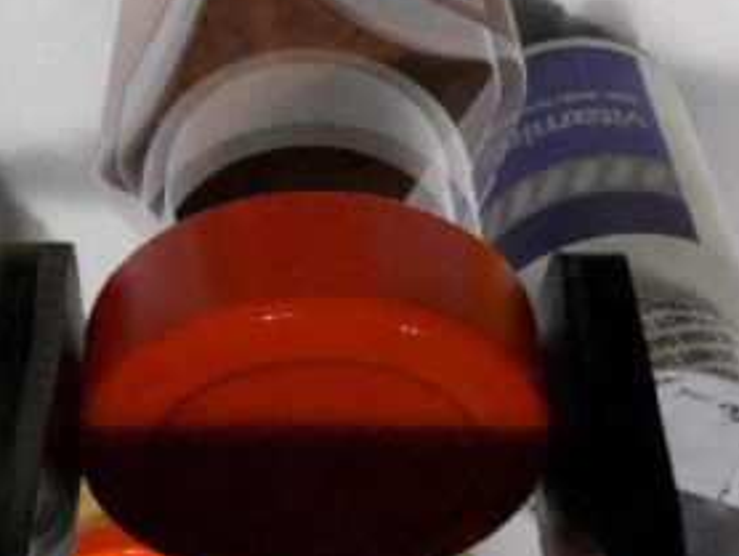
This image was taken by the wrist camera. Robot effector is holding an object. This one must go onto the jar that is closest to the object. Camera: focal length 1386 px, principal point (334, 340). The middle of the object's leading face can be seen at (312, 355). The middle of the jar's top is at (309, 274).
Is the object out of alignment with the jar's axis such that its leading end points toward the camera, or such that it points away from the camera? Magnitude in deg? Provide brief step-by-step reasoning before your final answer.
If it were straight, the object would be seen about 42° from end-on
It's seen about 50° from end-on
Its back end leans 50 - 42 = 8° away from the camera, so its leading end points toward the camera
=> Toward, 8 deg
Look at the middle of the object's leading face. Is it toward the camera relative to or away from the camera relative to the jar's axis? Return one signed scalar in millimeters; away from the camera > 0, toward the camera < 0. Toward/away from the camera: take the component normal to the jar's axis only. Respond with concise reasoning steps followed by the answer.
Leading end at (312, 355), jar at (309, 274)
Gap along the axis ≈ 16.3 mm
Pushed straight on, it lands at (309, 252)
Its miss has a component of 21.4 px toward the camera
Scale that way ≈ 7.26 px/mm
Offset = 21.4 / 7.26 = 2.9 mm
=> -2.9
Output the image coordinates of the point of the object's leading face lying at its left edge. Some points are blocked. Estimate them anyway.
(86, 360)
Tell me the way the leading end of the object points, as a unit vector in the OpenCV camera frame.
[-0.03, -0.75, 0.66]
